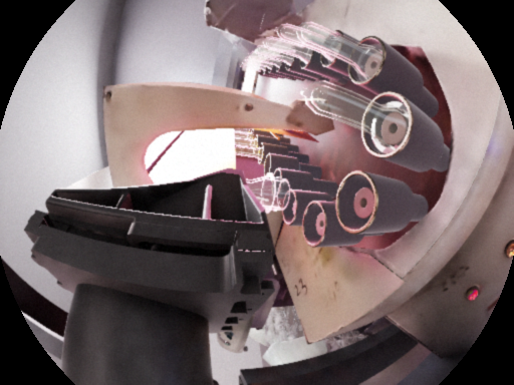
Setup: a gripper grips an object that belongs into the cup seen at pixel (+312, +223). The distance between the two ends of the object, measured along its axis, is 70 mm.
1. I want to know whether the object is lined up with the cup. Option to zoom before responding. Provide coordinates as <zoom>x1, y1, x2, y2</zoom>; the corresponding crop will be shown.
<zoom>210, 120, 350, 260</zoom>
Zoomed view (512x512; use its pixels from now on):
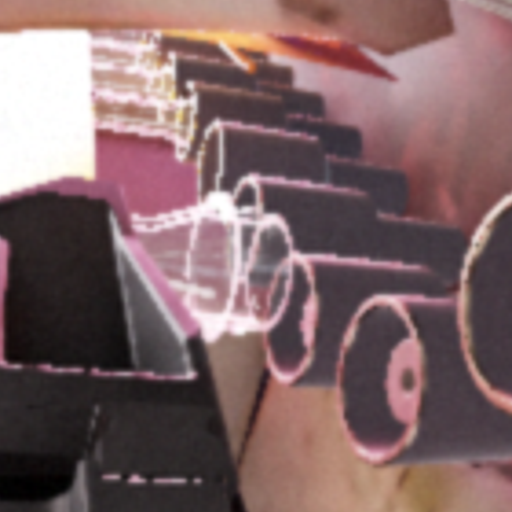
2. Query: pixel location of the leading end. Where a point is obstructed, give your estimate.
(267, 273)
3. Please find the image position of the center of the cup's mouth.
(374, 380)
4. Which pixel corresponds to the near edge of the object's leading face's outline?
(292, 270)
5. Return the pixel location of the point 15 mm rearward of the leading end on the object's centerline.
(201, 265)
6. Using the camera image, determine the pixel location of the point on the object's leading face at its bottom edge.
(262, 332)
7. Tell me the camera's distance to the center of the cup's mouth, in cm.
15.4 cm
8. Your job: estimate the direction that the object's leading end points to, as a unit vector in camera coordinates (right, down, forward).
[0.96, 0.10, 0.26]
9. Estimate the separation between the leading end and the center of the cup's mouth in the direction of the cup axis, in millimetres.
27.6
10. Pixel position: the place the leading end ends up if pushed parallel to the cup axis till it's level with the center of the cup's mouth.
(378, 283)
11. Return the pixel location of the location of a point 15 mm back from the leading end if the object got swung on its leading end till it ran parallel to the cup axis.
(200, 266)
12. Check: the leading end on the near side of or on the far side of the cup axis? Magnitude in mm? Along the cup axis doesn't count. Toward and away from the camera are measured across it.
1.6 mm to the far side
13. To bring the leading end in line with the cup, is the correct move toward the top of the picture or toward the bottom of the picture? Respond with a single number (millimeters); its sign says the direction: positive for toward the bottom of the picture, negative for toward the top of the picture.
22.0
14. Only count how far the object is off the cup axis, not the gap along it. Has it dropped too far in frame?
No
